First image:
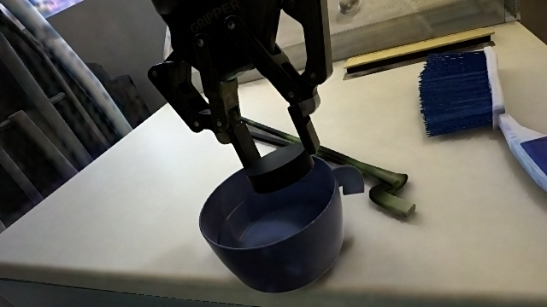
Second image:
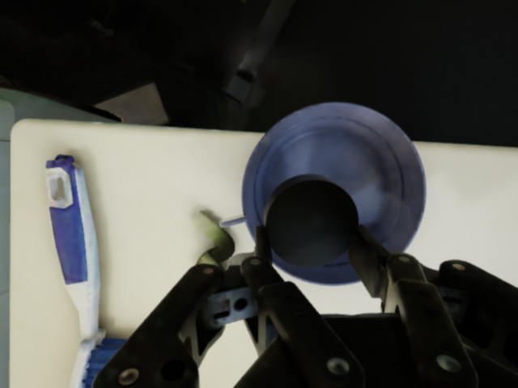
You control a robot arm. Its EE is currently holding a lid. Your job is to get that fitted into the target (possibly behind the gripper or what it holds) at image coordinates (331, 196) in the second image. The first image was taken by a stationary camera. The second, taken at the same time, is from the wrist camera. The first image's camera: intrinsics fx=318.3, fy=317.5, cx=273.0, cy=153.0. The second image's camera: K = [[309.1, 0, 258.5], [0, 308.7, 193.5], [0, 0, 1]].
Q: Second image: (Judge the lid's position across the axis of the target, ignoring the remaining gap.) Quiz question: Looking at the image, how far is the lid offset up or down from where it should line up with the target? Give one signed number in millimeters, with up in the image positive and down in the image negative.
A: -10 mm
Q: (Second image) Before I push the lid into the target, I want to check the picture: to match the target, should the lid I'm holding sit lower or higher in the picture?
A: higher
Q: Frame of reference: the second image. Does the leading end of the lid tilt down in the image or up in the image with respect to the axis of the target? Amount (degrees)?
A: Up, 11°
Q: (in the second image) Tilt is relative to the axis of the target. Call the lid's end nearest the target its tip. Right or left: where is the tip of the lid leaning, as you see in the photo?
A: left
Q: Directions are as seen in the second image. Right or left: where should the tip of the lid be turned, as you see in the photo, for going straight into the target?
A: right
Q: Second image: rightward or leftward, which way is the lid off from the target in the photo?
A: leftward
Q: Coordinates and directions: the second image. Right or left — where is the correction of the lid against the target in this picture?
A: Right
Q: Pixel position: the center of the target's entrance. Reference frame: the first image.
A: (266, 194)
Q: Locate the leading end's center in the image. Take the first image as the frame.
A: (283, 175)
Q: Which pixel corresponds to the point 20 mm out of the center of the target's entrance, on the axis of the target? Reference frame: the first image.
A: (256, 172)
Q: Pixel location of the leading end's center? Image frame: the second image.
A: (306, 216)
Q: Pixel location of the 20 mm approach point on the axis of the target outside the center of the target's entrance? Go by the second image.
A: (335, 200)
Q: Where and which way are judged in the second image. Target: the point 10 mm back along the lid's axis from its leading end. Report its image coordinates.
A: (310, 222)
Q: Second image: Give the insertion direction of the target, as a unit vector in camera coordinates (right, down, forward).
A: [0.12, -0.09, 0.99]
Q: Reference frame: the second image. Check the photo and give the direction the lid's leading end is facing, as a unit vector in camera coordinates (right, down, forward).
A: [-0.05, -0.28, 0.96]
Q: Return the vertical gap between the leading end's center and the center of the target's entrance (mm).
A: 7 mm
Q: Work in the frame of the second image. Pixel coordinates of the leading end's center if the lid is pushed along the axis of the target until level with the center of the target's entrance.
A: (306, 214)
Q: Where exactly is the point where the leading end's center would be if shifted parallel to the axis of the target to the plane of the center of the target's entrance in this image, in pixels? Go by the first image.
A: (286, 183)
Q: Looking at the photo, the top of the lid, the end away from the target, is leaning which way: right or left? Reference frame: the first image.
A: left
